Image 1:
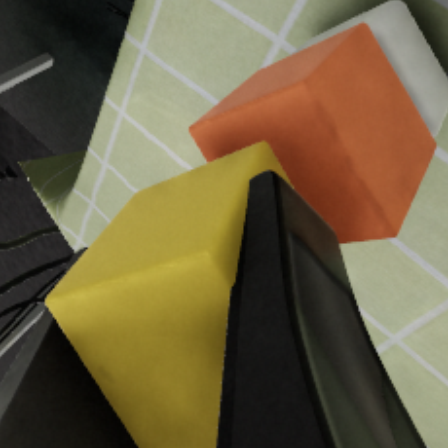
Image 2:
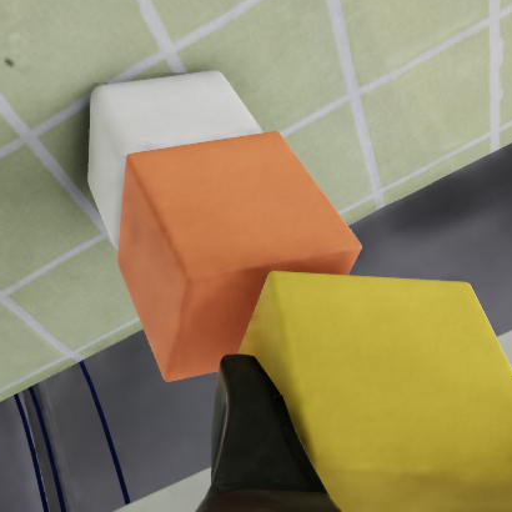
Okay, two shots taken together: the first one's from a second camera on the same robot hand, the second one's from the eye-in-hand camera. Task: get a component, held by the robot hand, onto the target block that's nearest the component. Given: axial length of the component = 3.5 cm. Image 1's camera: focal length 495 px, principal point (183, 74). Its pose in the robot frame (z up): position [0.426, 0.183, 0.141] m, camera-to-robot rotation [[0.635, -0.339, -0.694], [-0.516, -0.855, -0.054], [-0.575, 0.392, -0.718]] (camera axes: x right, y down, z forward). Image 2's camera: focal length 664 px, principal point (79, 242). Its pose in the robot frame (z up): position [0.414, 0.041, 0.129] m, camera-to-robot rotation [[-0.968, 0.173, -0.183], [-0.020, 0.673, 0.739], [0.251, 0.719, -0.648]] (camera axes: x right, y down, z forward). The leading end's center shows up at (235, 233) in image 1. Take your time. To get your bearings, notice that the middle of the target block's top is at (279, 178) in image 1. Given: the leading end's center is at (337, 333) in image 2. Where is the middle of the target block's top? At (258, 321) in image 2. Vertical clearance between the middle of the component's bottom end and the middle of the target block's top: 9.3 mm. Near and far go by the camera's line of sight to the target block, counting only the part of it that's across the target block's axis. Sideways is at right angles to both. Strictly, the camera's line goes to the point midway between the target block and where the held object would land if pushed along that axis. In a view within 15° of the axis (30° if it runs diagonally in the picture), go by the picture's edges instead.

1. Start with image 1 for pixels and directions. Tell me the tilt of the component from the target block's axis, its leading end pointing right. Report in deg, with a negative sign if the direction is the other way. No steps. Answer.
-9
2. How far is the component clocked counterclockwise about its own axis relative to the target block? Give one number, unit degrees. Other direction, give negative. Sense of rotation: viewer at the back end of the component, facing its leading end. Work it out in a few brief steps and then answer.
Across its leading end, its midline runs from (195, 166) to (274, 297)
Matched to the target block, that would run from (193, 167) to (276, 297)
So it's rolled about 2° clockwise
So: -2
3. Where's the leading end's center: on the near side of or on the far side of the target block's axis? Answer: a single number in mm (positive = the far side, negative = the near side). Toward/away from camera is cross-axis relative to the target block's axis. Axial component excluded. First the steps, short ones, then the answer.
Image 1: leading end at (235, 233), target block at (279, 178)
Image 2: leading end at (337, 333), target block at (258, 321)
Let g be the gap along the axis, d the offset away from image 1's camera, and s the offset to the right in image 1
s ≈ -0.2 mm
In image 1 it looks 14.9 mm out along the axis: 0.7 g + 0.72 d = 14.9
In image 2 it looks 11.7 mm across the axis (right is positive): 1.0 d = 11.7
Solving: g = 9.3 mm, d = 11.7 mm
So: 11.7
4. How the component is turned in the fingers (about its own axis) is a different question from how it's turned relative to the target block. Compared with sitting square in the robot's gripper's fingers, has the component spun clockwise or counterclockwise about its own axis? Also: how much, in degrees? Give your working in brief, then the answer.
Across its leading end, its midline runs from (195, 166) to (274, 297)
Square in the fingers, that would run from (192, 167) to (277, 296)
So it's rolled about 3° clockwise
So: 3° clockwise
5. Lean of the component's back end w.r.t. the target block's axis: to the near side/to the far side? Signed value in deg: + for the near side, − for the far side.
14
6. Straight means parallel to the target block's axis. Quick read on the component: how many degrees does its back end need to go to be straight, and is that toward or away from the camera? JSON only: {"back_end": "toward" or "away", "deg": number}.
{"back_end": "away", "deg": 14}
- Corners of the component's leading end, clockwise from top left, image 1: (134, 191), (266, 137), (349, 280), (209, 312)
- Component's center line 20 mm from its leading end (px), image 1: (205, 299)
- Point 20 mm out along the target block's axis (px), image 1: (232, 238)
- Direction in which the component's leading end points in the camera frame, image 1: [0.36, -0.30, 0.88]
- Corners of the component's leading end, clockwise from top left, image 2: (268, 267), (471, 279), (393, 386), (226, 377)
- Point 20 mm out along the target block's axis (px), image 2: (305, 410)
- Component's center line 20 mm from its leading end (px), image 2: (365, 431)
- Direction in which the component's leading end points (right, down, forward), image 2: [0.03, -0.72, 0.69]
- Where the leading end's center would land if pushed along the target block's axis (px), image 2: (313, 294)
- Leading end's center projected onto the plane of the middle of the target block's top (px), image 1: (256, 207)
